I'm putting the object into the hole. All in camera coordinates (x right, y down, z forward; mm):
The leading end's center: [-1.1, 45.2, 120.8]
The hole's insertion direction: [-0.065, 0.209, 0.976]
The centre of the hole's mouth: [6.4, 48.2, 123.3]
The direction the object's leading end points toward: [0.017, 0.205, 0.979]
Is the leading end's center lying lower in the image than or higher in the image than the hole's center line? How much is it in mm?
Higher, 2.4 mm

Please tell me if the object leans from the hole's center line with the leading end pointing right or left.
Right

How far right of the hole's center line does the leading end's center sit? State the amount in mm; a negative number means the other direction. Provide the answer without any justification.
-7.7
